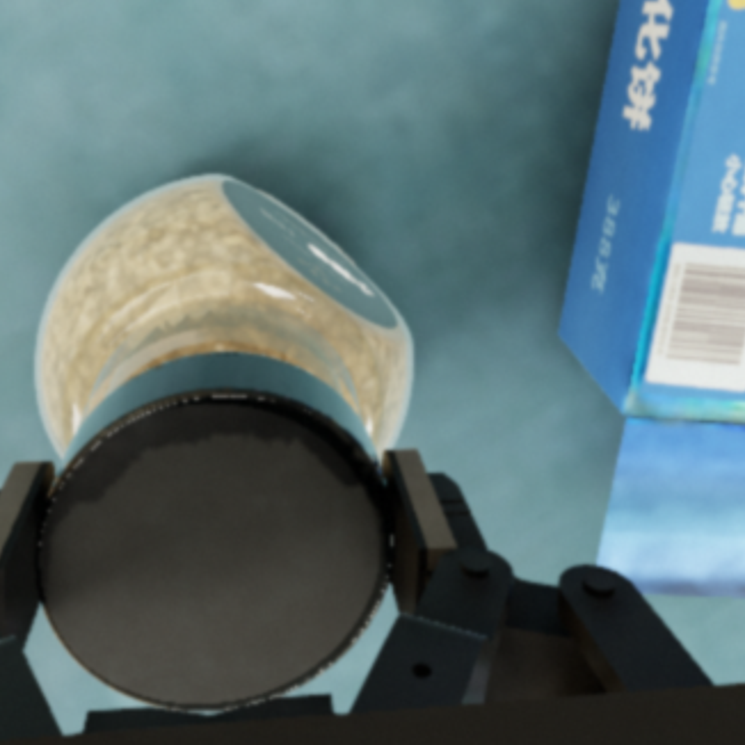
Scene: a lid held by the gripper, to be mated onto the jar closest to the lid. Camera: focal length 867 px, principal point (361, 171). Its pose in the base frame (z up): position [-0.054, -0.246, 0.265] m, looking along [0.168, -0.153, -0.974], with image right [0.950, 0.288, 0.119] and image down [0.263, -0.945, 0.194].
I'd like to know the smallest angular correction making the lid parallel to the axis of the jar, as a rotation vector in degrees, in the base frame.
[1, -1, 0]

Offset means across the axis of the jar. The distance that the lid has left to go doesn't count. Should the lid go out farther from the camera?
No

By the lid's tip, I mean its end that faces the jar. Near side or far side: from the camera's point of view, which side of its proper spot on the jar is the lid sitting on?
Far side

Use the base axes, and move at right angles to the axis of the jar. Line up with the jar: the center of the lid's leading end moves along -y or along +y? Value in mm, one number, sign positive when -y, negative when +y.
-5.7

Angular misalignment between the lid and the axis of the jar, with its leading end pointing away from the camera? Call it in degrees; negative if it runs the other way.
1

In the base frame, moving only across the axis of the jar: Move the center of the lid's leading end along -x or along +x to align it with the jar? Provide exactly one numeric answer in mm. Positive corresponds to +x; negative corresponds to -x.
-1.7

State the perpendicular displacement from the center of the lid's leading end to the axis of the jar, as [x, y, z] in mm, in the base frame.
[-1.7, 5.7, 0.0]
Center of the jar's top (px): (222, 465)
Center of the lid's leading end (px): (222, 502)
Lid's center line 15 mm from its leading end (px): (220, 546)
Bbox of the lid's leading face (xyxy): [55, 350, 381, 645]
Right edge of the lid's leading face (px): (381, 503)
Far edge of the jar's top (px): (213, 596)
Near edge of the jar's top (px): (232, 325)
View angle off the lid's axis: 31°
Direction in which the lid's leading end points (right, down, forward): [-0.13, -0.18, 0.97]
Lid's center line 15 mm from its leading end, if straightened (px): (219, 547)
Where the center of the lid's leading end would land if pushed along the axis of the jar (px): (223, 491)
